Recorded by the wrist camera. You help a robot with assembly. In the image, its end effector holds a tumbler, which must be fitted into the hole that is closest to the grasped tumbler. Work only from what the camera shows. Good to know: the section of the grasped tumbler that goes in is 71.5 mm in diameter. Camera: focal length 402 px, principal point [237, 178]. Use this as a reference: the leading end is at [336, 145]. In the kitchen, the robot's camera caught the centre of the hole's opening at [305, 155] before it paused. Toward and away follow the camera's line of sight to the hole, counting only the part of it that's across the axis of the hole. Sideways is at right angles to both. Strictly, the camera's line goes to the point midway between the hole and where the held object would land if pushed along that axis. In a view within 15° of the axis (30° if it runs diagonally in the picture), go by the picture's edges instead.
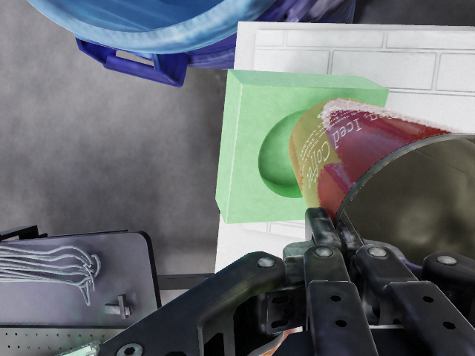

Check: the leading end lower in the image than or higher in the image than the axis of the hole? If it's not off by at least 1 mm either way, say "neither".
Higher
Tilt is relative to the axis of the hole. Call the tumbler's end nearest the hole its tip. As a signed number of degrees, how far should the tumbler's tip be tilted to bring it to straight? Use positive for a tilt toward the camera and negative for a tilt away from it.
+14°
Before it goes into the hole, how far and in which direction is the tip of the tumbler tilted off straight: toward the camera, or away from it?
14° away from the camera
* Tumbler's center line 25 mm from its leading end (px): [347, 156]
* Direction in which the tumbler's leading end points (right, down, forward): [-0.06, -0.34, 0.94]
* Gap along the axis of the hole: 23.8 mm
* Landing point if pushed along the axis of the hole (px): [322, 133]
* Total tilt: 14°
